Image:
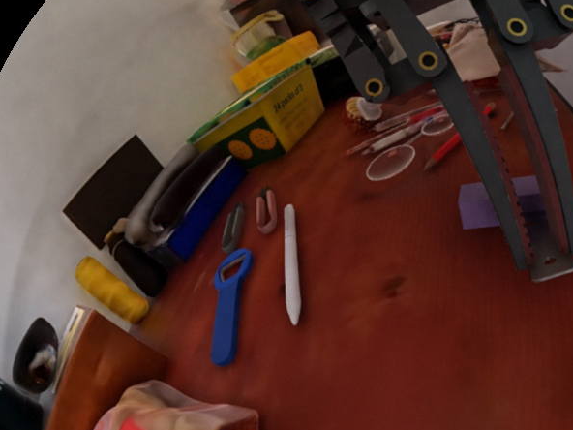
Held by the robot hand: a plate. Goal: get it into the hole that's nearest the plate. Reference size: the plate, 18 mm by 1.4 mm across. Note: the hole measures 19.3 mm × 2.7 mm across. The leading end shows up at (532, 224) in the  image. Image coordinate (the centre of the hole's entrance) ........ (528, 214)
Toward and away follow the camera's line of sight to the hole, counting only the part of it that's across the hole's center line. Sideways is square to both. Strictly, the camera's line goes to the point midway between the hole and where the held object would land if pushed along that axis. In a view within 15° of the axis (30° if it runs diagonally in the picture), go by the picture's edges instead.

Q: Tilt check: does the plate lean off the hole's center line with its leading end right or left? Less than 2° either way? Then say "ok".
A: Left
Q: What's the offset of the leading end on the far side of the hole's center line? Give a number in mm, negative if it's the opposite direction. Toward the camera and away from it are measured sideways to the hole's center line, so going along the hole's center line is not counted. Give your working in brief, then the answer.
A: Leading end at (532, 224), hole at (528, 214)
Gap along the axis ≈ 1.9 mm
Pushed straight in, it lands at (531, 223)
Its miss has a component of 9.4 px to the far side
Scale that way ≈ 1.83 px/mm
Offset = 9.4 / 1.83 = 5.1 mm
So: 5.1
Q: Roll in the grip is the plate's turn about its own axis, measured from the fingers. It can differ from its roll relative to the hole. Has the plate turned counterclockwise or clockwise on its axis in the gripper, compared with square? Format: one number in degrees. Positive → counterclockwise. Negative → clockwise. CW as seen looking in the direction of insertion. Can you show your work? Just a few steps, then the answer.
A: Across its leading end, its midline runs from (516, 230) to (548, 219)
Square in the fingers, that would run from (516, 229) to (548, 220)
So it's rolled about 2° counterclockwise
So: 2
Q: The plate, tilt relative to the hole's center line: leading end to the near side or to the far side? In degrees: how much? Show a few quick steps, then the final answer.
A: If it were straight, the plate would be seen about 28° from end-on
It's seen about 24° from end-on
Its rear end leans 28 - 24 = 4° to the near side, so its leading end points to the far side
So: 4° to the far side
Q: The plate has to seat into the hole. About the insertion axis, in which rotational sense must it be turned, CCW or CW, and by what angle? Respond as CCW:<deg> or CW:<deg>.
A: CW:12
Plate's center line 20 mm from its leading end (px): (540, 241)
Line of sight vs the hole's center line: 26°
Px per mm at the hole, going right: 2.0
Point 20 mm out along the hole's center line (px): (535, 233)
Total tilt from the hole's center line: 5°
